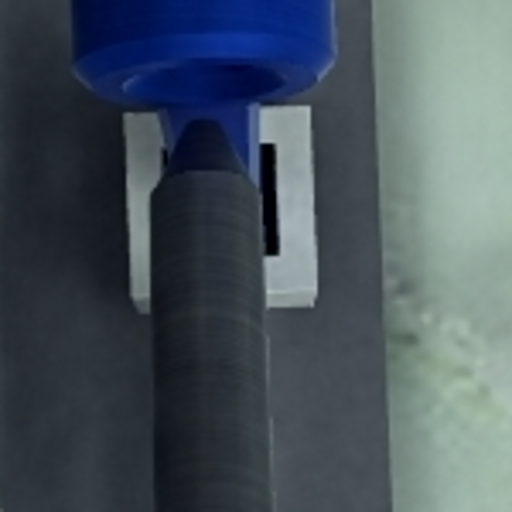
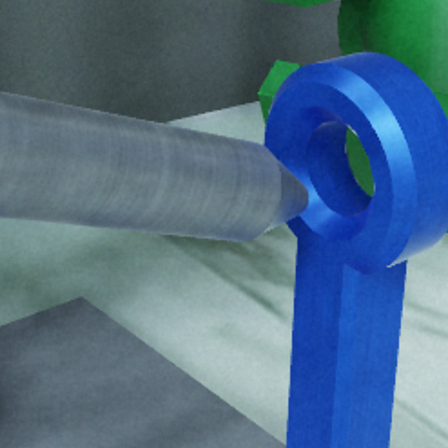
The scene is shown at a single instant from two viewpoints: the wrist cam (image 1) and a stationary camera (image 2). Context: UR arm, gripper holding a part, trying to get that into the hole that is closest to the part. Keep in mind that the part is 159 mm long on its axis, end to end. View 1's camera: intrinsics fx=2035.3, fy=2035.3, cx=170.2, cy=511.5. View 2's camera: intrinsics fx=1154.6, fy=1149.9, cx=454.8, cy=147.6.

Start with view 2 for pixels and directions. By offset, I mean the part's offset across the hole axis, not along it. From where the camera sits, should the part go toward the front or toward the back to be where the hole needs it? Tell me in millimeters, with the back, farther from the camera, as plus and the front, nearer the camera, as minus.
-1.7 mm

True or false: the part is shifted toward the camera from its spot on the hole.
False

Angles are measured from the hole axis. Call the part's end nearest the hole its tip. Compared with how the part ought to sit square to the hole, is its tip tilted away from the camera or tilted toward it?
Away from the camera

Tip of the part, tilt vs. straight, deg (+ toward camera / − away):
-13°

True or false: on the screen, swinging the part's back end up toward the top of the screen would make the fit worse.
True

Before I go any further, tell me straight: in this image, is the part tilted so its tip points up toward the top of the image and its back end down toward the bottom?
No

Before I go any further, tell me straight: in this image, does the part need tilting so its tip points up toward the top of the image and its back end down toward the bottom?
Yes

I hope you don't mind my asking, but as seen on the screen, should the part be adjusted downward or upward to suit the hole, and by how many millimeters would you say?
Upward, 1.9 mm
